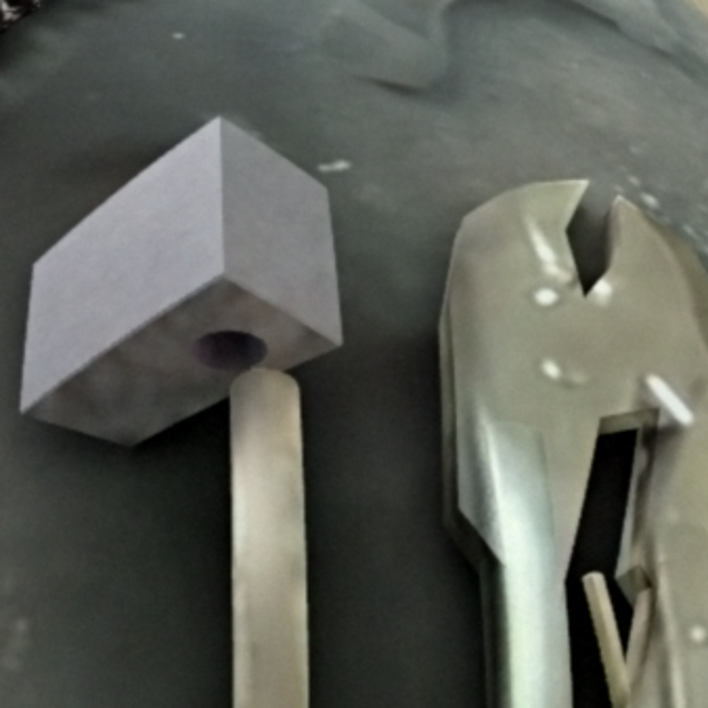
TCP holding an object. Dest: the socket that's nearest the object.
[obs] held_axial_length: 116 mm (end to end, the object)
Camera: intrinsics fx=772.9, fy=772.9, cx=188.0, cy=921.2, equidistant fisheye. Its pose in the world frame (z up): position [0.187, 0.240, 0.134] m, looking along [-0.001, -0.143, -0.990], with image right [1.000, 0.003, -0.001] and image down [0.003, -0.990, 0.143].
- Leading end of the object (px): [264, 380]
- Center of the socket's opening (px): [229, 350]
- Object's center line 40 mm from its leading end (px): [270, 624]
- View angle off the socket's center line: 55.9°
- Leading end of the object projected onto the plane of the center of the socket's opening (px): [263, 371]
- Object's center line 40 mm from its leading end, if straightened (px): [269, 623]

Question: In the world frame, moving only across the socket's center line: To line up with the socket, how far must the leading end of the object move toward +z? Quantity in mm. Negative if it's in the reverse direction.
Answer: 5.5

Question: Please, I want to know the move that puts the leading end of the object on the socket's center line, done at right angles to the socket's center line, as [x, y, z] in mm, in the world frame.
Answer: [-5.4, 0.0, 5.5]

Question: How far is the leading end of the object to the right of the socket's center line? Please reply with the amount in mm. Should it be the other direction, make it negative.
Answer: 5.0

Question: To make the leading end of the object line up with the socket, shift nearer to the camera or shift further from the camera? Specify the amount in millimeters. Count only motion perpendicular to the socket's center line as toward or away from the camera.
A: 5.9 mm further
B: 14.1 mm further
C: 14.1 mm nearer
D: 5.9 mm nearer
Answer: D

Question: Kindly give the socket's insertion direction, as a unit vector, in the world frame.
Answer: [0.00, 1.00, 0.00]

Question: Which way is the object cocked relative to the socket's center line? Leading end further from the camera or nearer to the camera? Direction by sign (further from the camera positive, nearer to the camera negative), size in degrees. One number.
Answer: -0.3

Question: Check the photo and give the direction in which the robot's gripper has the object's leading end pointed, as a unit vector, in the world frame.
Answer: [0.00, 1.00, 0.01]
